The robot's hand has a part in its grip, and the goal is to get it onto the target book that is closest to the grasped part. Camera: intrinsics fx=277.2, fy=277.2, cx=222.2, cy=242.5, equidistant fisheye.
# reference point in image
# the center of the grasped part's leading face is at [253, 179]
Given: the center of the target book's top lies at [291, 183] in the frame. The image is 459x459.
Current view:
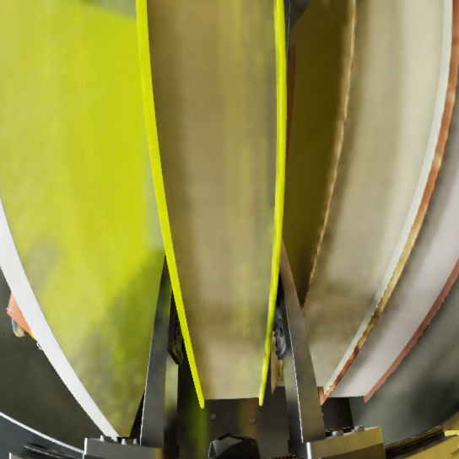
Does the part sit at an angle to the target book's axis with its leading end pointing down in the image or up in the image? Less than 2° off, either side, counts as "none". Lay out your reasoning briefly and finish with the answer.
Leading end at [253, 179]
30 mm back along its center line: [205, 181]
If it were straight, that would be at [206, 175]
The difference has a component of 5.5 px down in the image
At about 1.57 px/mm, that's 5.5 / 1.57 = 3.5 mm
Its back end leans asin(3.5 / 30) = 7° that way, so its leading end points up in the image
Answer: Up
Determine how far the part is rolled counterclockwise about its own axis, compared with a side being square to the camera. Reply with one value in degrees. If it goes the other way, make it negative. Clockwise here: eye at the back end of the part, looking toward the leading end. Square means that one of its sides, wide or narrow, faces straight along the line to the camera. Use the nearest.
-18
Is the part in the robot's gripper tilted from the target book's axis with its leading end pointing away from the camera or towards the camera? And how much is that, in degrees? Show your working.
If it were straight, the part would be seen about 89° from end-on
It's seen about 84° from end-on
Its back end leans 89 - 84 = 5° towards the camera, so its leading end points away from the camera
Answer: Away, 5°
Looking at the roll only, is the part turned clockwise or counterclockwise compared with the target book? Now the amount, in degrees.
Counterclockwise, 1°
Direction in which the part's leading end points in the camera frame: [1.00, -0.05, -0.01]
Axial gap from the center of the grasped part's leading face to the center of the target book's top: 26.1 mm
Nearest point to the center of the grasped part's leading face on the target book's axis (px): [253, 180]
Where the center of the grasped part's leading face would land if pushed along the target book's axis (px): [294, 183]
